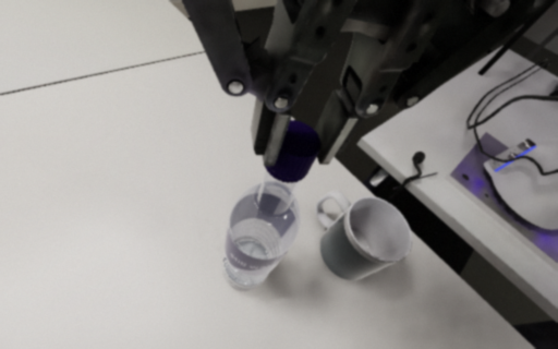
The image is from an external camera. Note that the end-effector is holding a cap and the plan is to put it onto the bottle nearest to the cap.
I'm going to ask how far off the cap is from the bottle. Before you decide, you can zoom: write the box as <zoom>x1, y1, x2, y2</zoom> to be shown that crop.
<zoom>220, 100, 350, 230</zoom>
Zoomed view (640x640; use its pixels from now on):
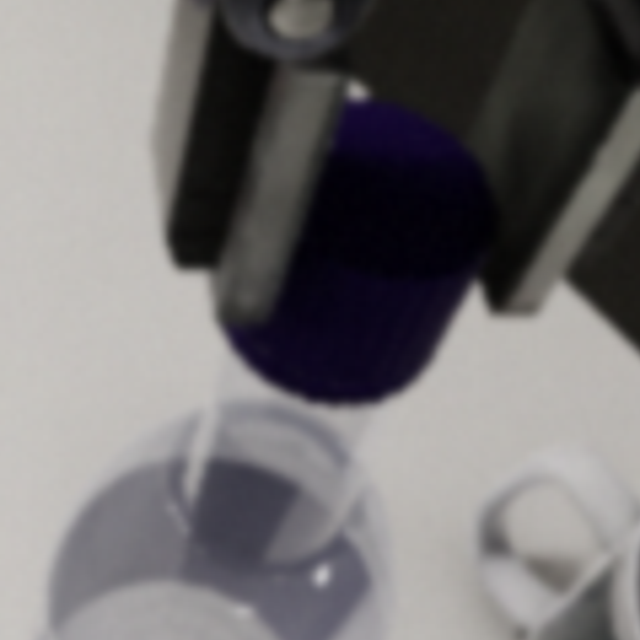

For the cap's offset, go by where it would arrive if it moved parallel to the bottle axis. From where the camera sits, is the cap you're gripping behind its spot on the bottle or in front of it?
Behind

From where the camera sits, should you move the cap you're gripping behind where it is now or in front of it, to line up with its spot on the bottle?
In front
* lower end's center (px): (325, 314)
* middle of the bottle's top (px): (268, 481)
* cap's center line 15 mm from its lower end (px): (356, 239)
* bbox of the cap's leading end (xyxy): [212, 228, 433, 410]
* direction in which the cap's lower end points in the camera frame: [-0.23, 0.58, 0.79]
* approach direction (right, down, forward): [-0.22, 0.56, 0.80]
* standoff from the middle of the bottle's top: 34.4 mm
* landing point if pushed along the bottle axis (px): (270, 449)
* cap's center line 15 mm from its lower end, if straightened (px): (355, 240)
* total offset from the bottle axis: 5.8 mm
